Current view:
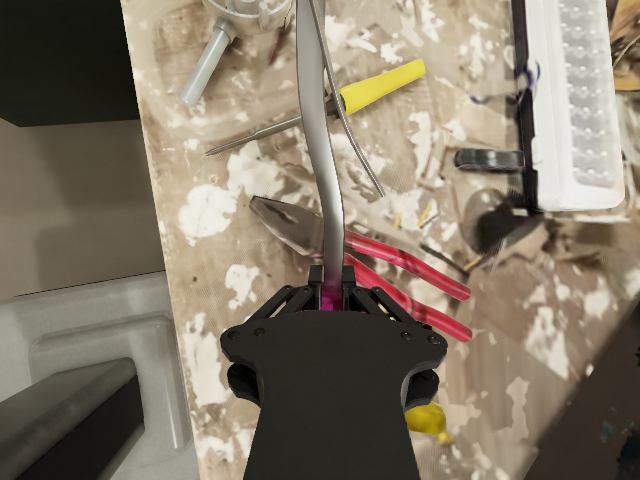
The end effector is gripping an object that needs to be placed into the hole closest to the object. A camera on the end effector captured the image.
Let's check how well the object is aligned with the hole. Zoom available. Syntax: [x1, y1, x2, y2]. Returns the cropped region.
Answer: [280, 220, 380, 320]
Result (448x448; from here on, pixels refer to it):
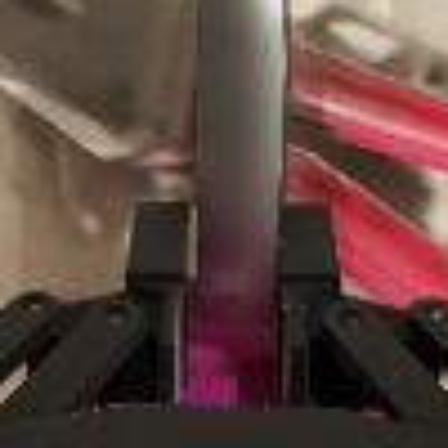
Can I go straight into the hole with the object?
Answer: Not yet. Swing the object's back end 3° right and 7° farther from the camera, pivoting on its leading end. Roll it 14° counterclockwise, as seen from its back end. Move the object 4 mm closer to the camera. Then slide it straight in.
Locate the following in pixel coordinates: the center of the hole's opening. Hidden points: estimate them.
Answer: (235, 367)
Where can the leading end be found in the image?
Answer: (235, 319)
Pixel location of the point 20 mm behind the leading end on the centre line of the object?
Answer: (227, 200)
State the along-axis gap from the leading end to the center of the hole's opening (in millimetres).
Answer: 5
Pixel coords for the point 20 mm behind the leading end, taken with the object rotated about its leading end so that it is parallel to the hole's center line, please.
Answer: (236, 191)
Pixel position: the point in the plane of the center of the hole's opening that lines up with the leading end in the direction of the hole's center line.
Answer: (234, 352)
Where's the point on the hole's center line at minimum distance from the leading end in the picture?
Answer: (235, 333)
